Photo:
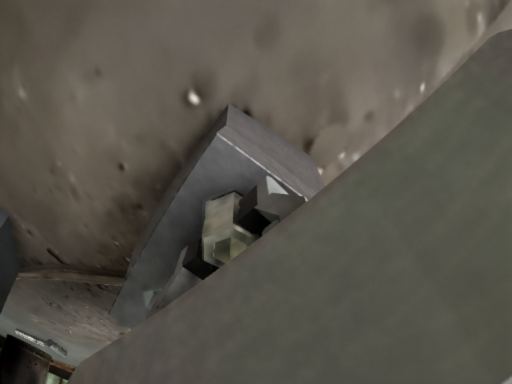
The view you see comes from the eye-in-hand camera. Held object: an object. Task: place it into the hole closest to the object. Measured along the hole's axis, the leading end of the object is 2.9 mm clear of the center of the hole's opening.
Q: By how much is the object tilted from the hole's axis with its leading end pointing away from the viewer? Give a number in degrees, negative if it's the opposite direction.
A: -6
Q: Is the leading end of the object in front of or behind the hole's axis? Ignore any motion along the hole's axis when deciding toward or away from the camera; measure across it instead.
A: In front
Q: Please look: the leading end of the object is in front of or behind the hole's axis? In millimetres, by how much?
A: 3.3 mm in front
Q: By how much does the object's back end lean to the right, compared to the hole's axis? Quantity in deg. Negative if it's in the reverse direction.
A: 7
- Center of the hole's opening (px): (232, 219)
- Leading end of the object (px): (232, 216)
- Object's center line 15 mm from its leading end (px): (231, 239)
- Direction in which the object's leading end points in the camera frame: [-0.05, -0.49, 0.87]
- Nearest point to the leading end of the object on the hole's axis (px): (231, 223)
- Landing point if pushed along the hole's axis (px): (233, 213)
